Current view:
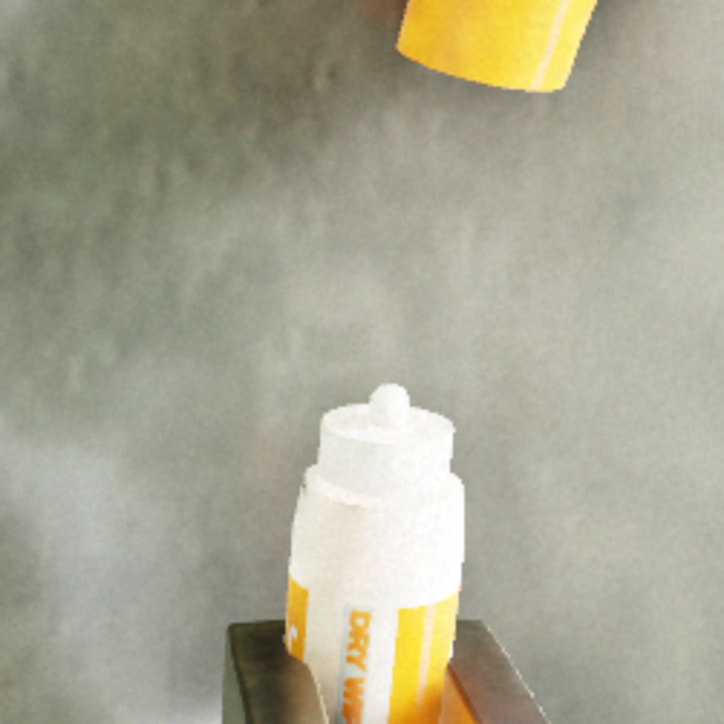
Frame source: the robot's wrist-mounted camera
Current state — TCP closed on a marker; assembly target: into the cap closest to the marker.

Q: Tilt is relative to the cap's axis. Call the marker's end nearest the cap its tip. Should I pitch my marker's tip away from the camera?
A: No.
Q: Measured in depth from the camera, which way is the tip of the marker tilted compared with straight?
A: Away from the camera
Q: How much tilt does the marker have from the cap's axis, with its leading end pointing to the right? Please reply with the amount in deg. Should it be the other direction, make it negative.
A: -11
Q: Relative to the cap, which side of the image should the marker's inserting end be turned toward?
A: Right
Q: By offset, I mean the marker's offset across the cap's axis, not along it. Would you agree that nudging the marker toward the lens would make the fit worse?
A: Yes
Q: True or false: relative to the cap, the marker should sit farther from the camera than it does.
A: True
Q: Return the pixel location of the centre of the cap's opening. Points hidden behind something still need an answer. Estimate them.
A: (480, 64)
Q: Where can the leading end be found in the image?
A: (391, 384)
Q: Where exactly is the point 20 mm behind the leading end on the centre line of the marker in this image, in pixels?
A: (373, 573)
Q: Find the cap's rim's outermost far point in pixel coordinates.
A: (484, 50)
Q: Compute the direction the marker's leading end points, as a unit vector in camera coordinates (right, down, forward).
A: [0.00, -0.91, -0.41]
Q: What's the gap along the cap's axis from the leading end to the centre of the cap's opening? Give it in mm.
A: 29.1 mm
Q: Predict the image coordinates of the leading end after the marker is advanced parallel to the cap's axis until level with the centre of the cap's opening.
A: (484, 82)
